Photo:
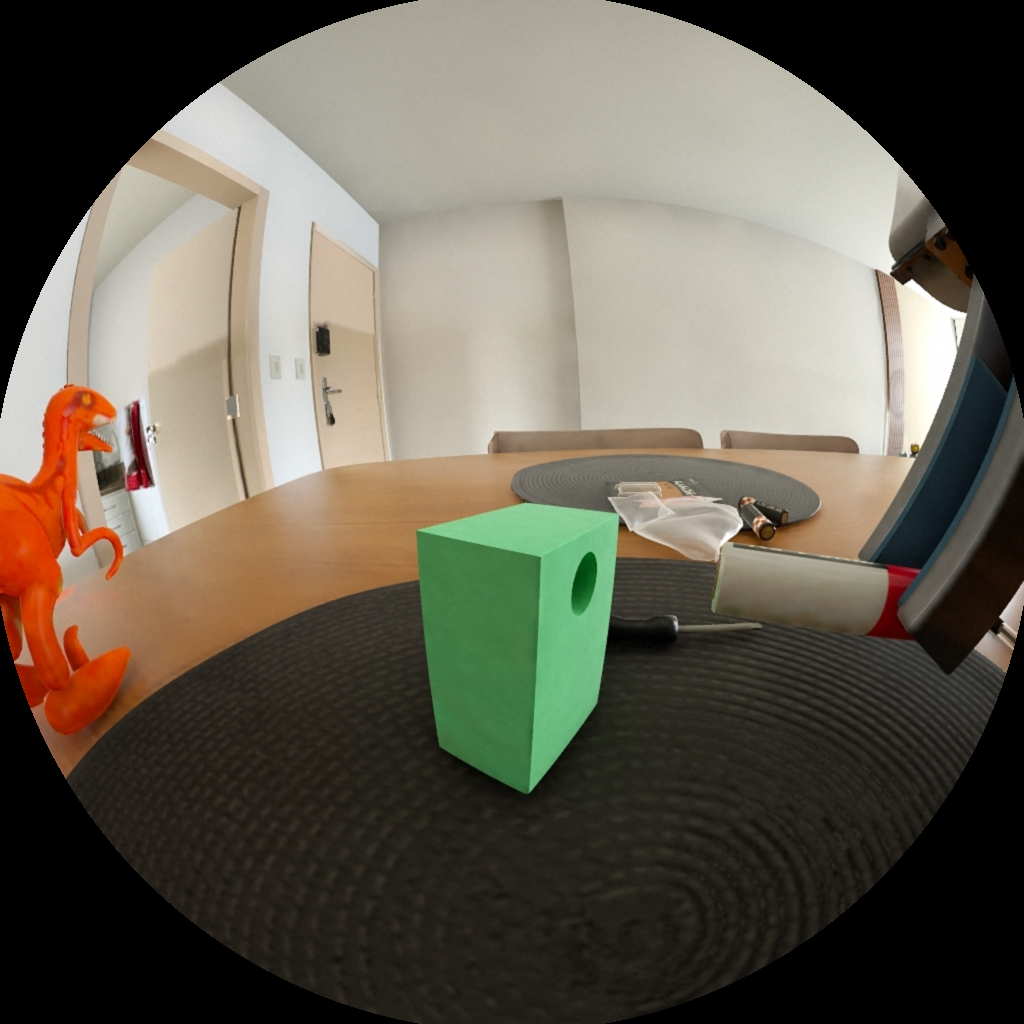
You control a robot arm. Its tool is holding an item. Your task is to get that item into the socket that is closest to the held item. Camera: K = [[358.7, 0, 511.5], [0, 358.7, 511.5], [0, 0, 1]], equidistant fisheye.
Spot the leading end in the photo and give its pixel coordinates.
(715,576)
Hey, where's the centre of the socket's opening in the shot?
(585,584)
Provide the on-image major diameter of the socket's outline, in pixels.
66
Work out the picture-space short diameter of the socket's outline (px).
22
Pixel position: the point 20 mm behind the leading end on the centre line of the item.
(809,590)
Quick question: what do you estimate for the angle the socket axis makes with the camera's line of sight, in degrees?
70
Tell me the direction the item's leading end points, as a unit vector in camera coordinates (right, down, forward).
[-0.83, -0.12, 0.54]
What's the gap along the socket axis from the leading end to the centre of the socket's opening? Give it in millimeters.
28 mm
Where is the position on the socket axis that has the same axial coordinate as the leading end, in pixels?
(709,608)
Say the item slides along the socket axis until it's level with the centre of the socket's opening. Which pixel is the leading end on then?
(586,555)
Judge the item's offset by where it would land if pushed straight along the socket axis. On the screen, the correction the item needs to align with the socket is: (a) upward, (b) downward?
(b) downward
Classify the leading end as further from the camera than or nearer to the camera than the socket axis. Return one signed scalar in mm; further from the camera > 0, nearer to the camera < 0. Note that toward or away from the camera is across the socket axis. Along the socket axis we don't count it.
-3
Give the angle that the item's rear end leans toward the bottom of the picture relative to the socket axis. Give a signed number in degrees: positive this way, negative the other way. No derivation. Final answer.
0
